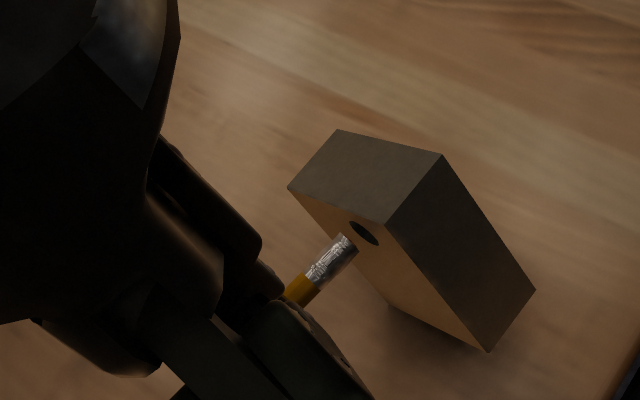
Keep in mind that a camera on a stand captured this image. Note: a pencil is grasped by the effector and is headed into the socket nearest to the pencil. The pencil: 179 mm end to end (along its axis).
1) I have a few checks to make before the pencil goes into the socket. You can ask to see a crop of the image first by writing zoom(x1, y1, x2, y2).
zoom(270, 150, 430, 310)
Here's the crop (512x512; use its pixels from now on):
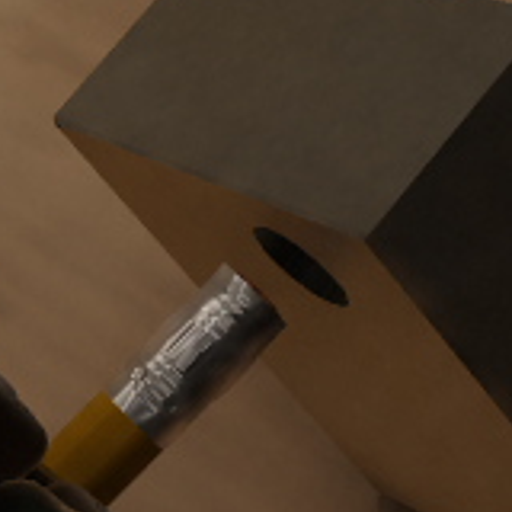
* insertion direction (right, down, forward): [0.63, -0.74, 0.24]
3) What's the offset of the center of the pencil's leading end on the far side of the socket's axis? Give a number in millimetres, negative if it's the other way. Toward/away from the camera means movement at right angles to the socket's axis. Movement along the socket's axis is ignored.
-3.5
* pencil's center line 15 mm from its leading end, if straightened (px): (150,422)
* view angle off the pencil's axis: 89 degrees
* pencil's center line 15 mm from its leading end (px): (137,413)
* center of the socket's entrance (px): (300,266)
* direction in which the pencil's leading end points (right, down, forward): [0.70, -0.71, 0.03]
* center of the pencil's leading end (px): (259,290)
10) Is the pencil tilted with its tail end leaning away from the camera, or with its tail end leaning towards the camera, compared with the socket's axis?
away
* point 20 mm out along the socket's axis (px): (157,440)
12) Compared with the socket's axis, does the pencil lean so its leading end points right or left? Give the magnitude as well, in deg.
5 degrees right
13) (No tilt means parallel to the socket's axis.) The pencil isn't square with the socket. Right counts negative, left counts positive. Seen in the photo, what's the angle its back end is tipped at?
5°
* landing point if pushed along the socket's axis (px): (294,248)
